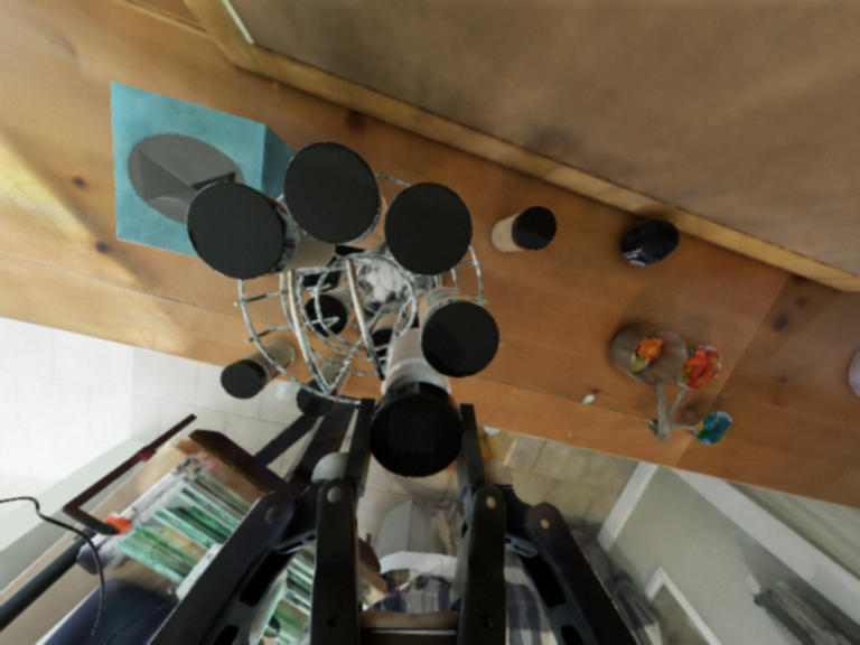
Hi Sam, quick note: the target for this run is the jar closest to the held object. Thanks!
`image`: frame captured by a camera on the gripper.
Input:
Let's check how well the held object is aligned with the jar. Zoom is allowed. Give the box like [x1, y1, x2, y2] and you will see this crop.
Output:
[340, 330, 490, 480]
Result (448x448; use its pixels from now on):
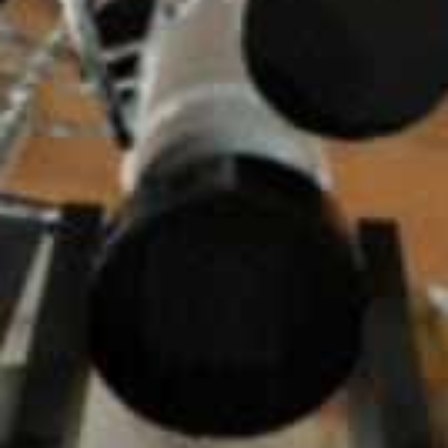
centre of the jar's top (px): (226, 215)
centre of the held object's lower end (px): (227, 273)
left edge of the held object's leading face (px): (94, 278)
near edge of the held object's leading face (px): (224, 151)
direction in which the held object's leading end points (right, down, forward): [-0.05, -0.22, 0.97]
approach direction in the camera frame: [-0.06, -0.24, 0.97]
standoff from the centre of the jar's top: 20.9 mm
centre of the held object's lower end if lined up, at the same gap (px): (228, 282)
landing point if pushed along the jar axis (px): (226, 207)

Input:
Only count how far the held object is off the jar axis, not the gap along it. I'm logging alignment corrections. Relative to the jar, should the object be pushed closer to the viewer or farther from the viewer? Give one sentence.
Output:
It should be pushed farther from the viewer.
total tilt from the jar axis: 1°
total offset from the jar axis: 1.8 mm
